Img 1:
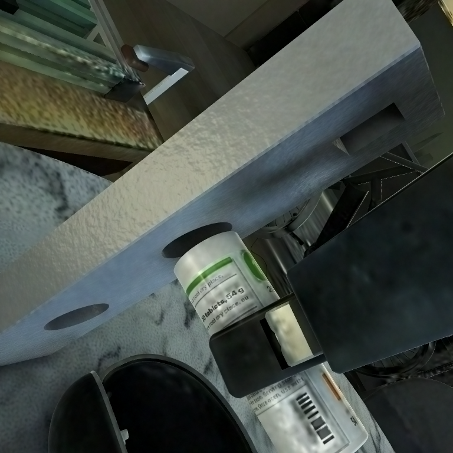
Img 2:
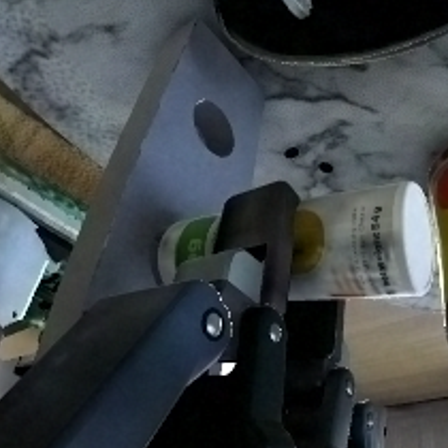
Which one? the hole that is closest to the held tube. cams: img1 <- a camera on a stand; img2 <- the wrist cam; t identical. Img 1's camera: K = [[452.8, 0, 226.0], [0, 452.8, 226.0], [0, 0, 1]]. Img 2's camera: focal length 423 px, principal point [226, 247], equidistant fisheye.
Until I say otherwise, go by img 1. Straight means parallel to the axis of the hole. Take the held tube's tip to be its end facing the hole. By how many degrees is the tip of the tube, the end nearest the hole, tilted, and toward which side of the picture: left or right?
8° to the left
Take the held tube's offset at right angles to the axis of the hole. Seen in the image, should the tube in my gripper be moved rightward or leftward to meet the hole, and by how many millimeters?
Leftward, 1 mm
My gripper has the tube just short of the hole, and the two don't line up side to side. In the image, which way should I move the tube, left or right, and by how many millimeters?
Left, 1 mm
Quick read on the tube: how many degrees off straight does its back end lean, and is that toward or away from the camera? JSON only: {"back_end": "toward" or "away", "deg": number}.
{"back_end": "toward", "deg": 5}
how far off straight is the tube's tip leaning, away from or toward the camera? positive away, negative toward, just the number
+5°
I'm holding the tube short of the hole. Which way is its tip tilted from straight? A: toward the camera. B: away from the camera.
B
